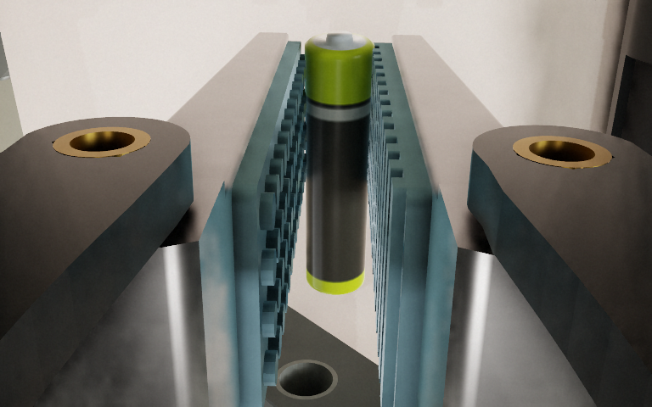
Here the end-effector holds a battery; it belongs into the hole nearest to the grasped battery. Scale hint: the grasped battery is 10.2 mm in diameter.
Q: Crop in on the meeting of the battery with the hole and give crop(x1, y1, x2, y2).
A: crop(220, 7, 620, 407)
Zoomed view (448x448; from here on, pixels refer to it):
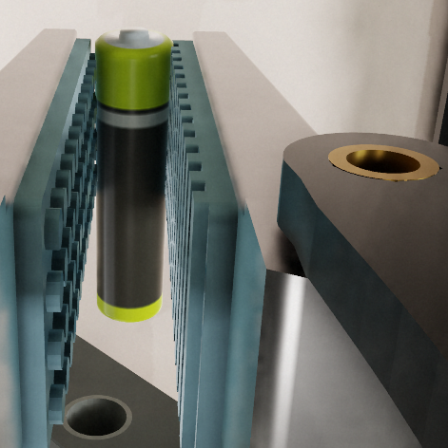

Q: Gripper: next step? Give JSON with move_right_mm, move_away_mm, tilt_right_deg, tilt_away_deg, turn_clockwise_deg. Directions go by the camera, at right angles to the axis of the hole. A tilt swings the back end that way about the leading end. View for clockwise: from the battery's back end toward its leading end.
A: {"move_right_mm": -5.6, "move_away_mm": 9.4, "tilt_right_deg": 0, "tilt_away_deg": 7, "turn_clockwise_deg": 0}

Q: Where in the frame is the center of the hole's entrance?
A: (96, 416)

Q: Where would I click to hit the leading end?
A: (129, 305)

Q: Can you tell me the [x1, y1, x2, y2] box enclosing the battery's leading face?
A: [96, 286, 162, 325]

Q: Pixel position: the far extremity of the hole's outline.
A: (96, 398)

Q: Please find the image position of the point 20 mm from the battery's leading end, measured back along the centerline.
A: (131, 194)

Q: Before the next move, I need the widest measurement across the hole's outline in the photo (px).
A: 60

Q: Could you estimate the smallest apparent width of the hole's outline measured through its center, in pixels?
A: 38

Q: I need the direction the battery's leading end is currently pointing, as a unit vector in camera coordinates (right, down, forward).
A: [-0.01, 0.86, 0.51]

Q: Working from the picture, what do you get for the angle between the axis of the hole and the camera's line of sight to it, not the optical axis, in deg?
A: 52

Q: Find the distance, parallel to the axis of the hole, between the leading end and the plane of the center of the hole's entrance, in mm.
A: 28.7 mm
